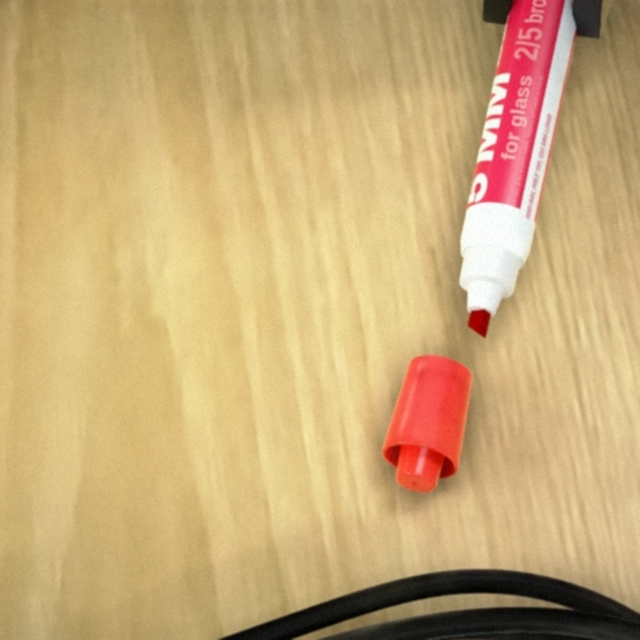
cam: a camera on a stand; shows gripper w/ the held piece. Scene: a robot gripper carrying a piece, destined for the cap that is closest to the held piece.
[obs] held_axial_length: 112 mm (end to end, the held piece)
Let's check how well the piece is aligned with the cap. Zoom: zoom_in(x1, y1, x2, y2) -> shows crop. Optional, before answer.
zoom_in(340, 210, 580, 450)
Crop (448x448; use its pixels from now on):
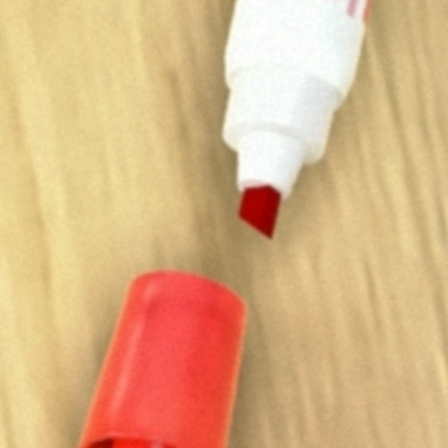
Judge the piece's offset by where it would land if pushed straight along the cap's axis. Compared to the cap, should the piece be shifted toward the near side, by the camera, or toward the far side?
Toward the far side, 8 mm.
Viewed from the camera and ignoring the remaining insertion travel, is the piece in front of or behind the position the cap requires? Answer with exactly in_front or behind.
in_front
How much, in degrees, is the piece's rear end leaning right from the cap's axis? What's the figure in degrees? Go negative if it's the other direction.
0
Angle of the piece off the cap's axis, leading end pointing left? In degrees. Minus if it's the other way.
0
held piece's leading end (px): [258, 237]
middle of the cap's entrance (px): [188, 299]
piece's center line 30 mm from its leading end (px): [303, 22]
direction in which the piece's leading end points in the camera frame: [-0.22, 0.90, -0.37]
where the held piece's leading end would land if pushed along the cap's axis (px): [247, 283]
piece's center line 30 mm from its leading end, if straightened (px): [304, 28]
